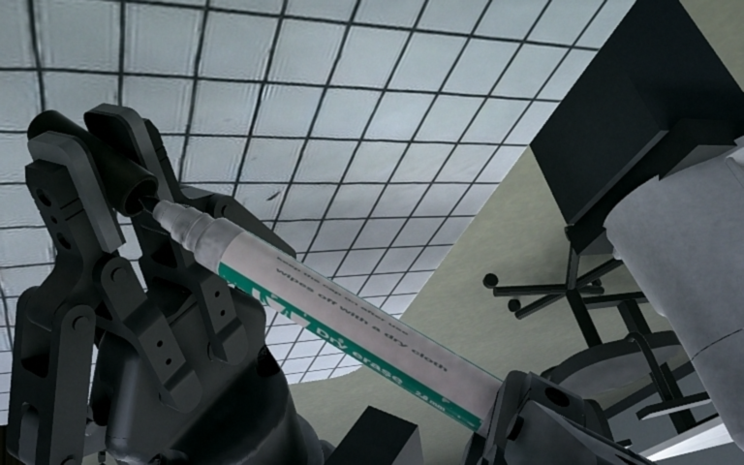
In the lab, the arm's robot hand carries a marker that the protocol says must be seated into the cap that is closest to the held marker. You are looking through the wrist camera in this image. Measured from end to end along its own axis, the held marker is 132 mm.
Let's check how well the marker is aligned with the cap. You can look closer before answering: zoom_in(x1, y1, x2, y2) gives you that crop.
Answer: zoom_in(100, 160, 210, 270)
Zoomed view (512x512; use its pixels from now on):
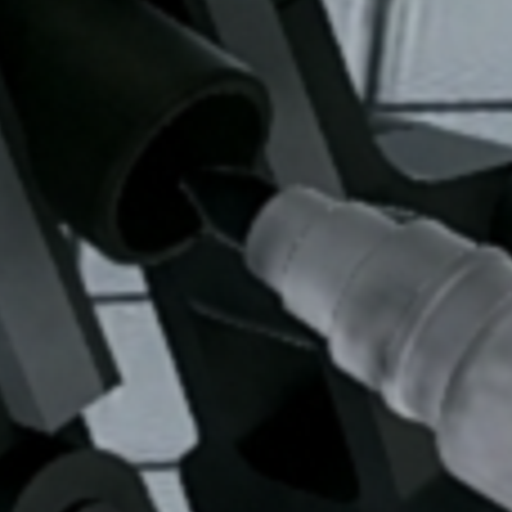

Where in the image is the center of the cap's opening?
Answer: (190, 172)

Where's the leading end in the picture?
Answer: (187, 174)

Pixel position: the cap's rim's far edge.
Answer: (228, 200)

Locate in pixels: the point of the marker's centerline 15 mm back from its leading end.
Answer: (361, 278)

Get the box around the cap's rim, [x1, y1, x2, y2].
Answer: [117, 92, 261, 251]

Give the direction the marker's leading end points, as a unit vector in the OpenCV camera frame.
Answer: [-0.85, -0.48, 0.22]

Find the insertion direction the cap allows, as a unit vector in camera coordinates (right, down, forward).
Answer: [-0.81, -0.54, 0.21]

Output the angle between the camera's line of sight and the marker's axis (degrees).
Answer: 59°

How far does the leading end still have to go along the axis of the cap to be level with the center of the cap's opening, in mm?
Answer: 0.8 mm

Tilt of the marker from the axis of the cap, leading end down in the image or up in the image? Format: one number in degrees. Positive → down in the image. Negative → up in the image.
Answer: 4

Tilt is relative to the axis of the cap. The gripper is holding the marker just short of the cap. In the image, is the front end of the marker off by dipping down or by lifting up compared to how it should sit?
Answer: down

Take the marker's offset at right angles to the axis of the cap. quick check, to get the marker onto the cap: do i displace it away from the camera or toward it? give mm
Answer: away from the camera, 1.6 mm
